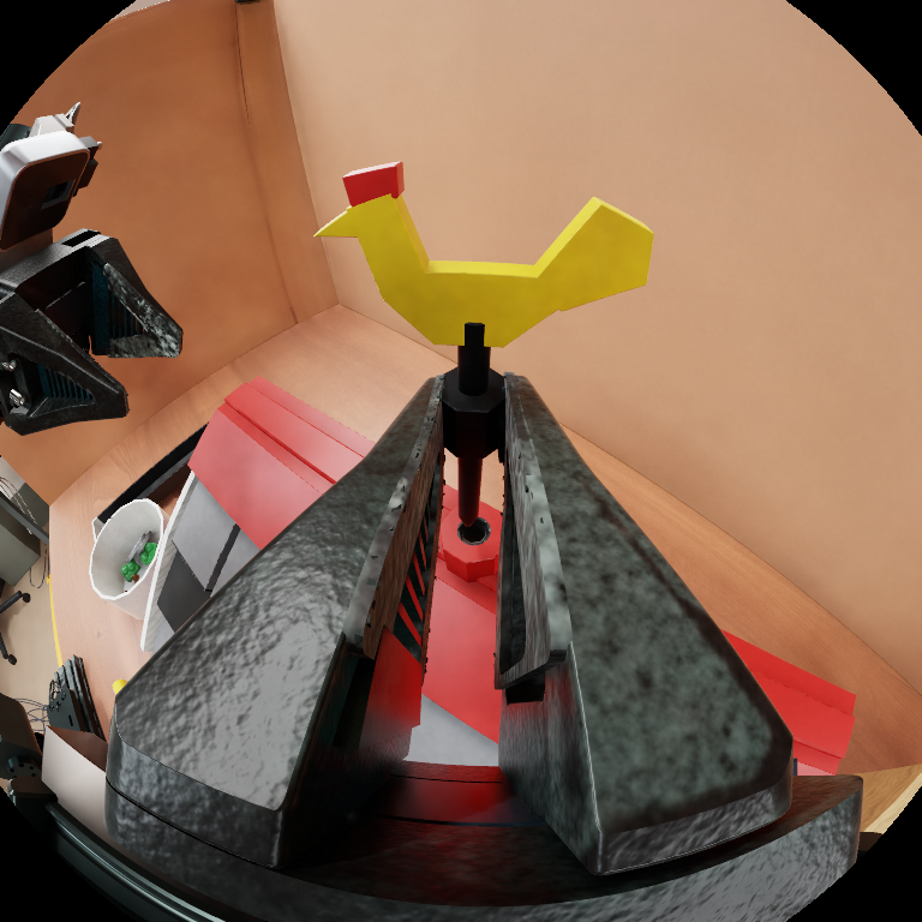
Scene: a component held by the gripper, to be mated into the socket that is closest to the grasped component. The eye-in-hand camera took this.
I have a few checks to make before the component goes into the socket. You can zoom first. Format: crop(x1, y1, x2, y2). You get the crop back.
crop(400, 440, 530, 570)
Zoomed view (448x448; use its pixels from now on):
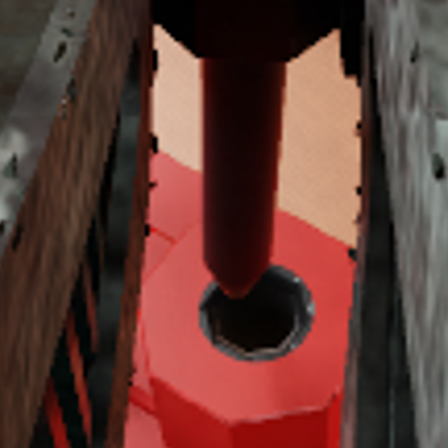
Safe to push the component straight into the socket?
Not yet. Swing the component's rear end 3.7 degrees left, pivoting on its leading end. Move the component 2 mm right and 2 mm to the far side. Then slide it straight in.
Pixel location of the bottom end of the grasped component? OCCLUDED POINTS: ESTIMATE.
(235, 286)
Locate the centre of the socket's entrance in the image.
(256, 311)
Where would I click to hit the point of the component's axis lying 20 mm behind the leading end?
(240, 157)
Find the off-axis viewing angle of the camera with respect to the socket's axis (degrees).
28.8
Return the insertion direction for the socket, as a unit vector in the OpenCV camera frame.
[0.06, 0.63, 0.77]
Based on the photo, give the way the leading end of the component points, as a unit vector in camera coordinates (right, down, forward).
[0.00, 0.62, 0.78]
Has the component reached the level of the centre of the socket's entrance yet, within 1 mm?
No
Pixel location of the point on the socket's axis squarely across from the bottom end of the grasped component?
(253, 268)
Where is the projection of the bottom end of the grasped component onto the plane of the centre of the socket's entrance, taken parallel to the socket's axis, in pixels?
(239, 328)
